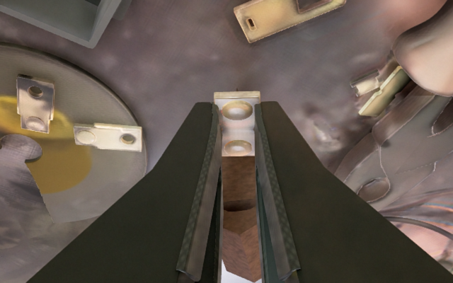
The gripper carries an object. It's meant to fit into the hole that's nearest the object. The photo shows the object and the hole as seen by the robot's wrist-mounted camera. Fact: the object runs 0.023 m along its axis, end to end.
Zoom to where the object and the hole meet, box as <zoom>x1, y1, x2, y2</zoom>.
<zoom>120, 30, 340, 250</zoom>
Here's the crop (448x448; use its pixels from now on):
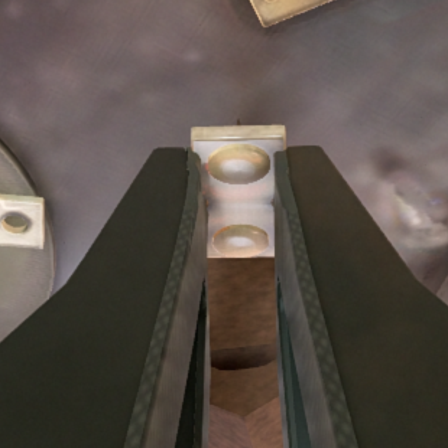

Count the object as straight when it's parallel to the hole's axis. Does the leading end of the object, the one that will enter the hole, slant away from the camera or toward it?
away

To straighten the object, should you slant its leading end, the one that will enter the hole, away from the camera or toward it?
toward

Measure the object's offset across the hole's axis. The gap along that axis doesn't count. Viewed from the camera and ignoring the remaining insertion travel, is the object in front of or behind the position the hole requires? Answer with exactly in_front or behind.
in_front

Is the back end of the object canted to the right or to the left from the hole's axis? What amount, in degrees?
right, 7 degrees

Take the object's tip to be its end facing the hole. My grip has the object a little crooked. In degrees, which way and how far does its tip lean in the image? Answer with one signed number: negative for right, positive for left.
7°

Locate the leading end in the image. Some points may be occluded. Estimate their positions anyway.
(241, 255)

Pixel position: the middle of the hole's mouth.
(242, 357)

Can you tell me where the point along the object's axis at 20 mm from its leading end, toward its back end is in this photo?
(239, 155)

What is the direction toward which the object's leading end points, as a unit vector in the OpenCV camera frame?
[0.03, 0.55, 0.84]

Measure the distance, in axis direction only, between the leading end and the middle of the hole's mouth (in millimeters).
24.9 mm

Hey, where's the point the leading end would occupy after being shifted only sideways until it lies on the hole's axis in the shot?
(208, 237)

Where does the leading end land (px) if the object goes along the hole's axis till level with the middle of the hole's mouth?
(272, 377)
